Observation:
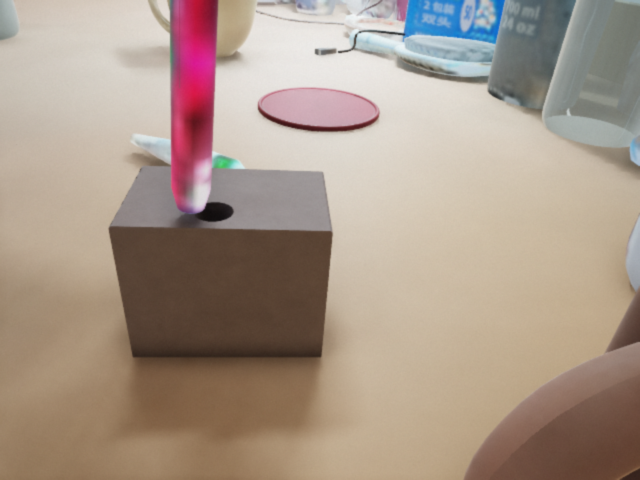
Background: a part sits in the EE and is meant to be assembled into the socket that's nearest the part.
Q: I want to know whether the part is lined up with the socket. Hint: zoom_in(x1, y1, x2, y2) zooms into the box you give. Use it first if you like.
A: zoom_in(50, 80, 260, 290)
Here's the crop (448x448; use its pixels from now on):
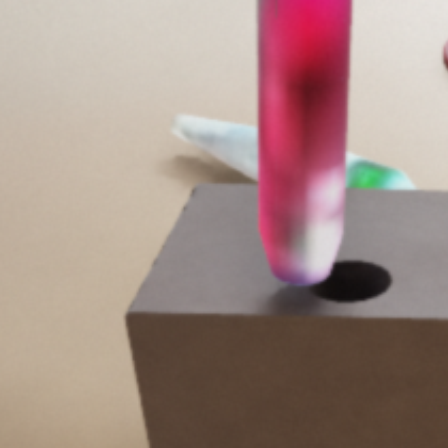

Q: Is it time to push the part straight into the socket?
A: Not yet. Tilt the part's rear end 5° left, pivoting on its bottom. Shift the part 6.5 mm right and 0.9 mm away from the camera. Then slide it straight in.

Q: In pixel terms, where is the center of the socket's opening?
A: (349, 280)

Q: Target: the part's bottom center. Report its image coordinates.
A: (300, 269)

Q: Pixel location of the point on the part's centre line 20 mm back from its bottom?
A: (302, 134)

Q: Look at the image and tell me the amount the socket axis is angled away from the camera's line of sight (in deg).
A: 60

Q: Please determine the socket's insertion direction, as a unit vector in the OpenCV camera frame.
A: [-0.06, 0.84, 0.54]

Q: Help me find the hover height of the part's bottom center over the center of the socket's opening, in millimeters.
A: 2.7

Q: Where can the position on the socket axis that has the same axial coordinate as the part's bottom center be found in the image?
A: (348, 264)

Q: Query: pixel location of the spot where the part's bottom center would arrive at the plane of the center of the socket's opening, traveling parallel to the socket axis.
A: (302, 286)

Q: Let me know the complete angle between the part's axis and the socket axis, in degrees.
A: 5
